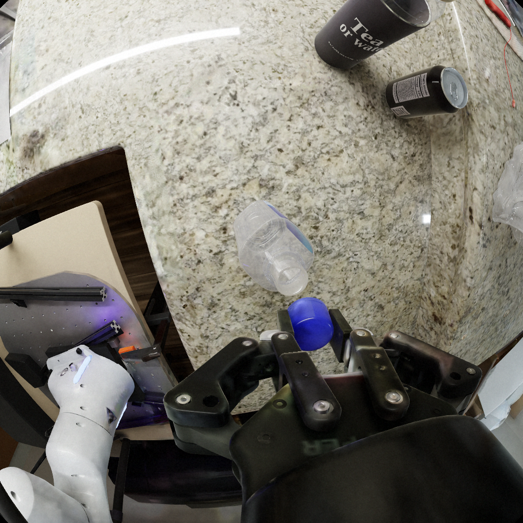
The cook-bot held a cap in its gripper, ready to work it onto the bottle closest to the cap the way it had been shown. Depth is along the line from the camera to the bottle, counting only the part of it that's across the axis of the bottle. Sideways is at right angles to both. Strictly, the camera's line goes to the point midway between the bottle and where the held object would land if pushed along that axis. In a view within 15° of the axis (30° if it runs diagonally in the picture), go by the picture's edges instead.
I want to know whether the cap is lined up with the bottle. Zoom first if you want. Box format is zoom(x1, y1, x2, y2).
zoom(250, 230, 360, 340)
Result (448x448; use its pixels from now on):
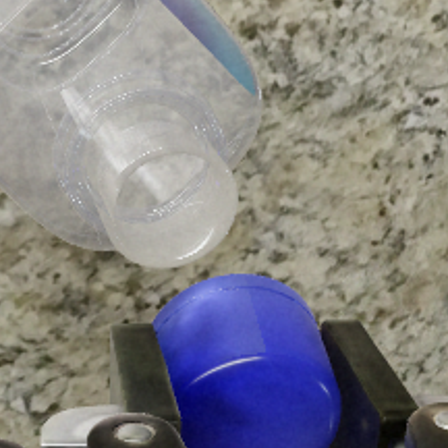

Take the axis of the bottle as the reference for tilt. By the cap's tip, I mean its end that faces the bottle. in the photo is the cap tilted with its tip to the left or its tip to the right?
right

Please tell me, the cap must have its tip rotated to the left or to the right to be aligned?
To the left.

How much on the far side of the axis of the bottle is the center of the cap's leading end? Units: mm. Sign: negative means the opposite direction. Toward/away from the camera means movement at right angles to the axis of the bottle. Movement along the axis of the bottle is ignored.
+19

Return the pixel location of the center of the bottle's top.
[172, 208]

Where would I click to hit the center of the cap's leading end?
[231, 346]

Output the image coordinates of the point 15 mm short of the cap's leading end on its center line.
[244, 400]

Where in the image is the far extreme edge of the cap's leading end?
[263, 405]

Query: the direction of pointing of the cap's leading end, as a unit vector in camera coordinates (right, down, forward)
[0.00, -0.41, 0.91]

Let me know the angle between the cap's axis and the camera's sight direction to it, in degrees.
37.6

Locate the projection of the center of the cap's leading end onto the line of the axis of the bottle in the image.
[203, 262]

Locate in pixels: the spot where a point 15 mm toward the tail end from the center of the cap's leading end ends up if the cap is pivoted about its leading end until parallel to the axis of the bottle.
[258, 397]
